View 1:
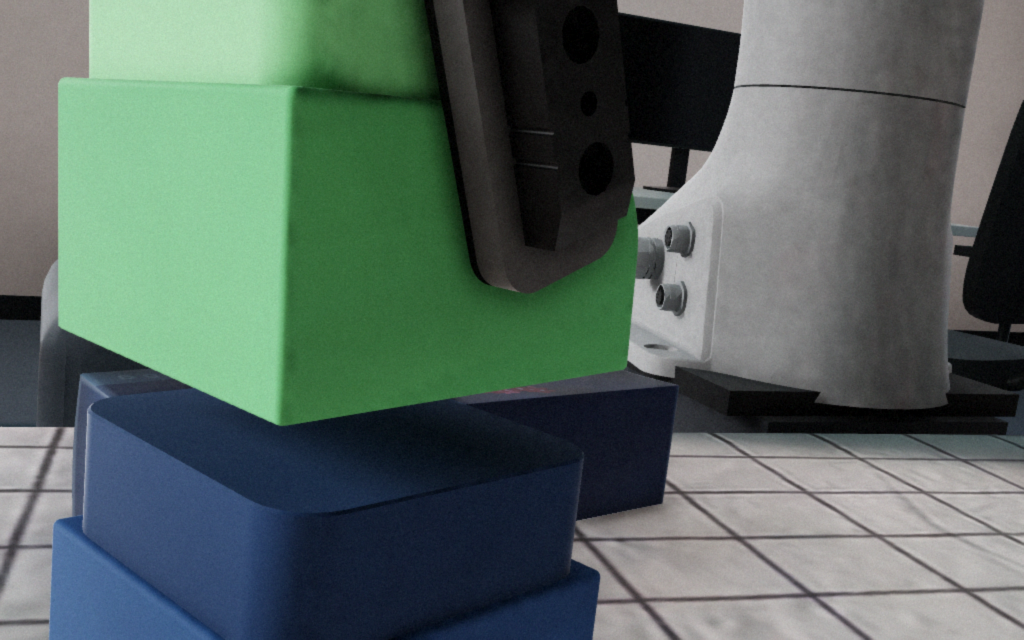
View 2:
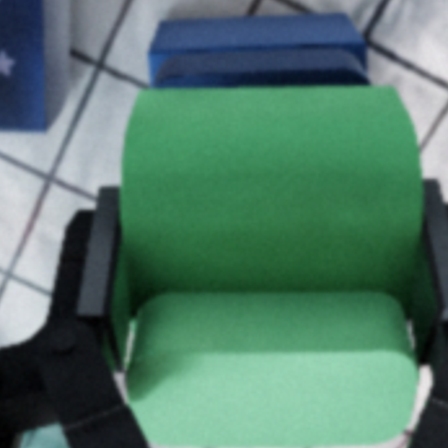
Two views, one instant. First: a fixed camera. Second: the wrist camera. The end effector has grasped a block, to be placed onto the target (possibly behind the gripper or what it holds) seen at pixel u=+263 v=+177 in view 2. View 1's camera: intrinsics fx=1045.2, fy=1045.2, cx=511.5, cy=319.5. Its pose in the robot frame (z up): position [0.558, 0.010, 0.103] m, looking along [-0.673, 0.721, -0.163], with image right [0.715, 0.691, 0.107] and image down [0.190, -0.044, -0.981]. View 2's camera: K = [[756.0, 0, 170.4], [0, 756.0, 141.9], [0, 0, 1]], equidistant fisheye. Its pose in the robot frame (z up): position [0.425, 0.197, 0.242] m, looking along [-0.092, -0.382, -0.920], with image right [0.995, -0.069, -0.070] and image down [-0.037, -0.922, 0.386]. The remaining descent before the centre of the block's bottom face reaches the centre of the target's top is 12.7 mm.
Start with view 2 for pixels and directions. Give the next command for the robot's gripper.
Shift the block 1 mm closer to the camera. Then slide it straight on.
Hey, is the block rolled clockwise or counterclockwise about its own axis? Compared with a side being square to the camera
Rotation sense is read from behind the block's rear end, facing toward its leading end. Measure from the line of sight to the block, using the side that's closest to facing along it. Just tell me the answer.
clockwise
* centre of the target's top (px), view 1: (340, 427)
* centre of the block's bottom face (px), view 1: (343, 348)
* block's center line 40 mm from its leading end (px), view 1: (356, 82)
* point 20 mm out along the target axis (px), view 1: (350, 301)
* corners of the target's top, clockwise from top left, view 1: (65, 399), (371, 369), (609, 454), (286, 524)
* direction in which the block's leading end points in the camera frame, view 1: [-0.07, 0.98, 0.17]
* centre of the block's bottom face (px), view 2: (267, 201)
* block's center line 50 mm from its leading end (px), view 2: (273, 322)
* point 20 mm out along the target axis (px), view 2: (267, 211)
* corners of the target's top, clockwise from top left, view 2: (143, 75), (376, 66), (368, 266), (161, 273)
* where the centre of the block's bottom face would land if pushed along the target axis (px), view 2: (265, 179)
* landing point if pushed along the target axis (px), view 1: (336, 428)
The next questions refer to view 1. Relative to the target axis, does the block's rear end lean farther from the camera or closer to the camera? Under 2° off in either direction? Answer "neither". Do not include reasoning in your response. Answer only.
neither
